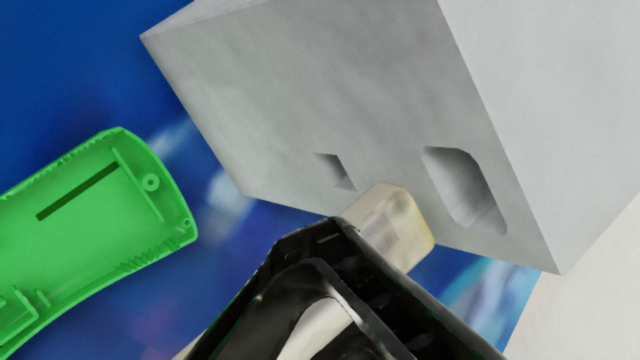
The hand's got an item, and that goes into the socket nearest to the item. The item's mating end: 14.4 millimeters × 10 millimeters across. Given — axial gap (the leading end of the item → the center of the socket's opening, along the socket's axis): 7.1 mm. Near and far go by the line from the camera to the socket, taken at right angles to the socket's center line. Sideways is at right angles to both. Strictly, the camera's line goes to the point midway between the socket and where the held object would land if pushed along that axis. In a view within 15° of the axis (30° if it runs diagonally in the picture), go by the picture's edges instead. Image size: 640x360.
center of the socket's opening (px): (462, 190)
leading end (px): (411, 209)
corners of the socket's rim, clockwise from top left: (414, 145), (471, 149), (513, 238), (455, 225)
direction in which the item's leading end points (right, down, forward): [0.73, -0.61, 0.29]
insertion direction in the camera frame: [0.71, -0.59, 0.38]
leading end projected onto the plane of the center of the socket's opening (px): (436, 186)
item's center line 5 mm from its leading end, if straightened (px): (392, 226)
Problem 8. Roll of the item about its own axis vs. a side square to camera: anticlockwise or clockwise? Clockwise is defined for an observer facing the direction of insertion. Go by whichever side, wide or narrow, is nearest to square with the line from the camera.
clockwise
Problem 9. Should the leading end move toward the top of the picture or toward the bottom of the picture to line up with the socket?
down
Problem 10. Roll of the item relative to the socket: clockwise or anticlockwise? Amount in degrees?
3 degrees clockwise
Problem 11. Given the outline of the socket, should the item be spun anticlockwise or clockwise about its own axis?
anticlockwise
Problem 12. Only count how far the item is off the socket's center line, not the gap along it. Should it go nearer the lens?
Yes
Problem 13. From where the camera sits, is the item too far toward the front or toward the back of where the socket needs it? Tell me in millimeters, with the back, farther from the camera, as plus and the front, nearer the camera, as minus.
+5.8 mm
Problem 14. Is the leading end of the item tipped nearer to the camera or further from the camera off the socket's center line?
nearer
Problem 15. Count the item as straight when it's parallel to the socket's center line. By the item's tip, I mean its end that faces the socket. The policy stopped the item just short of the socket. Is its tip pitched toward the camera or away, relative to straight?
Its tip is pitched toward the camera.
